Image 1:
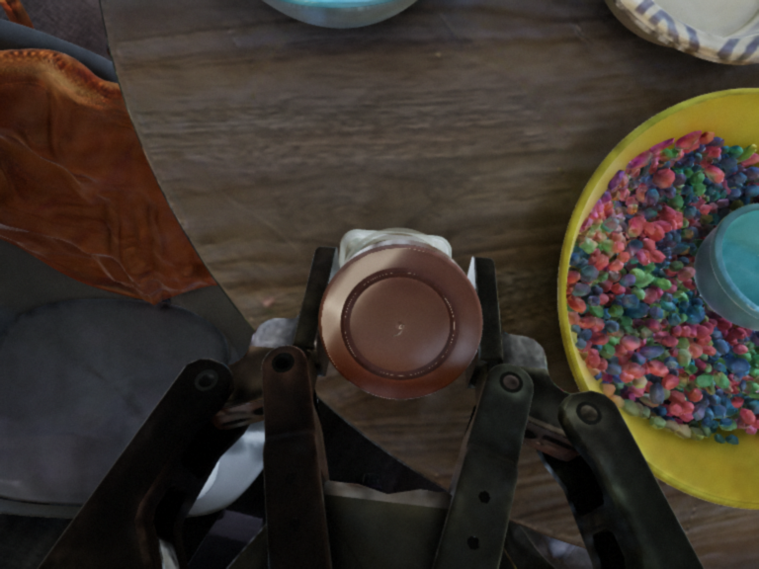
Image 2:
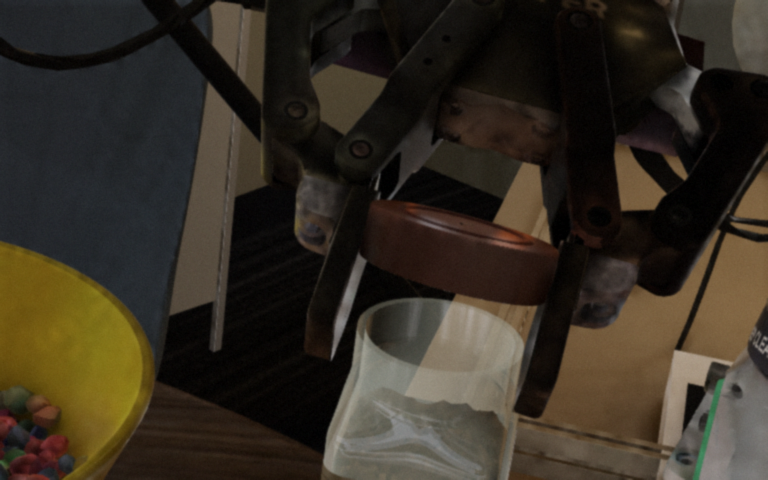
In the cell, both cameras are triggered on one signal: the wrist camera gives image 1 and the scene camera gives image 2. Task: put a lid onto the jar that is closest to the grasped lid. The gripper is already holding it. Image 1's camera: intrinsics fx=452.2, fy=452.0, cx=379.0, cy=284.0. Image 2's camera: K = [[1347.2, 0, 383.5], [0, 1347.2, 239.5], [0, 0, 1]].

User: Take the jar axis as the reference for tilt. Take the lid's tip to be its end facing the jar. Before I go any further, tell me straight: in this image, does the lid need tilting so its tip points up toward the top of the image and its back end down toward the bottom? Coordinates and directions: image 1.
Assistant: No
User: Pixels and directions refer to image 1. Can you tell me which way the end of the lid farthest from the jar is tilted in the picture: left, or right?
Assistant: Left
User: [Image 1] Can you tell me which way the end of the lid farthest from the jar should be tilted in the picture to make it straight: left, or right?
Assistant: Right
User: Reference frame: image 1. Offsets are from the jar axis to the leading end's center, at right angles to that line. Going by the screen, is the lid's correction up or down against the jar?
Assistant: The correction is up on the screen.
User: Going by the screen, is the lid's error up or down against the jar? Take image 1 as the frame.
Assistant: The error is down on the screen.
